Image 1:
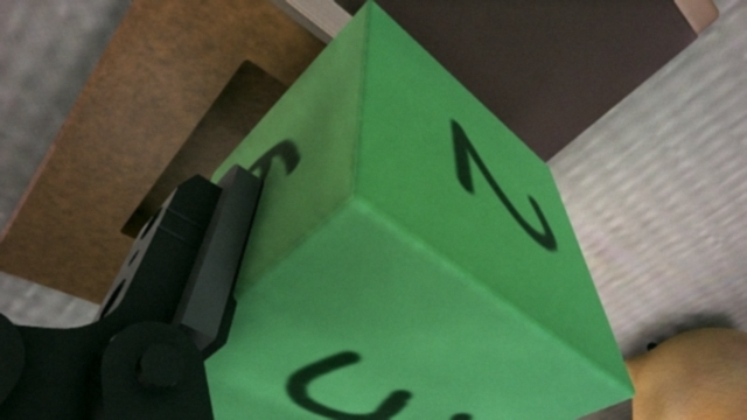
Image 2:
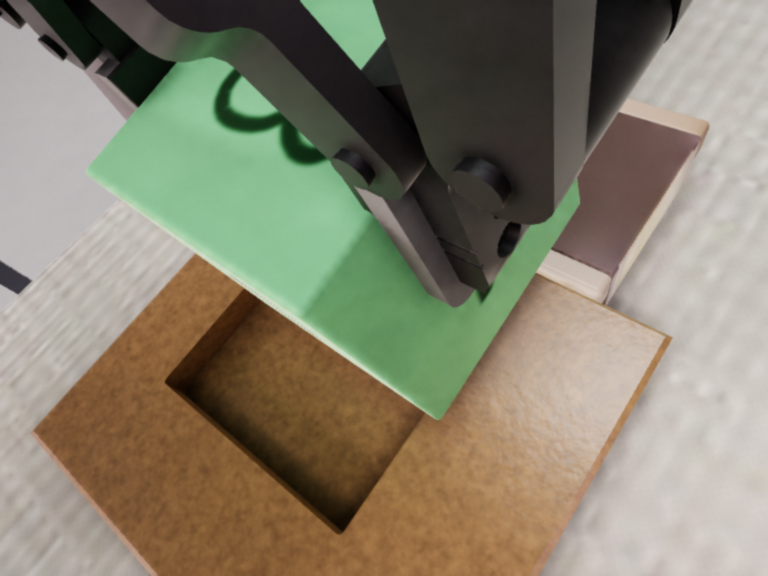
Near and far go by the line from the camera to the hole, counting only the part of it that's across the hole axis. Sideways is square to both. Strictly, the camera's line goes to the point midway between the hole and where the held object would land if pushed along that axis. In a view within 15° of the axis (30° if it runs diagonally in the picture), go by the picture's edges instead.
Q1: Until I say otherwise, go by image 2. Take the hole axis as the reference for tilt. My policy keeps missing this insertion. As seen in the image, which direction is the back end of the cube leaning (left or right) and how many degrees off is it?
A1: Left, 9 degrees
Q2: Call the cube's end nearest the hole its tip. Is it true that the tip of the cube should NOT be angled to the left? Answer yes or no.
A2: no
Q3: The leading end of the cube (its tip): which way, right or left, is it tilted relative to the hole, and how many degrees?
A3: Right, 9°
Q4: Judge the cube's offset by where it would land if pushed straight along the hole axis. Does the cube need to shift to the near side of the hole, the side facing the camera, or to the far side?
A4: near
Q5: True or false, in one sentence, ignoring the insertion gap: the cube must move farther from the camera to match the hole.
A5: False, it must not move farther from the camera.
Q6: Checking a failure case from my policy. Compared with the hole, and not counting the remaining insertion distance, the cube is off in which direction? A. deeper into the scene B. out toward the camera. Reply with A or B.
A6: A
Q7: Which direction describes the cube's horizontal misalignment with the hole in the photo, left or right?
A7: Right
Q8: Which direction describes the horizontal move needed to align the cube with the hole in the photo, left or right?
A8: Left
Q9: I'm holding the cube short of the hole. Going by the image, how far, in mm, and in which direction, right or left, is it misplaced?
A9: 33.2 mm, right
